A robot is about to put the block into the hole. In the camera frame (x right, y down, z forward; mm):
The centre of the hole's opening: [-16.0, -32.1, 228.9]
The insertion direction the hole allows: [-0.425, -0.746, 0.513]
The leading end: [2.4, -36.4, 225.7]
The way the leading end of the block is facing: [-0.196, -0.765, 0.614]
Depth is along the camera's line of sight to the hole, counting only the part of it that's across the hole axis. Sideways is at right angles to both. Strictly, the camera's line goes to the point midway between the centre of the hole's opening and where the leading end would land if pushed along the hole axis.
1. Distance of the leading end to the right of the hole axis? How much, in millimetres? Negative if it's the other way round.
18
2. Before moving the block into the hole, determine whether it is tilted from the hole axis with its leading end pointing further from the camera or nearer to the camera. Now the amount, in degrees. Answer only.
further, 8.8°
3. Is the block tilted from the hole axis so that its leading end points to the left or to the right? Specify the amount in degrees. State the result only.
right, 11.5°
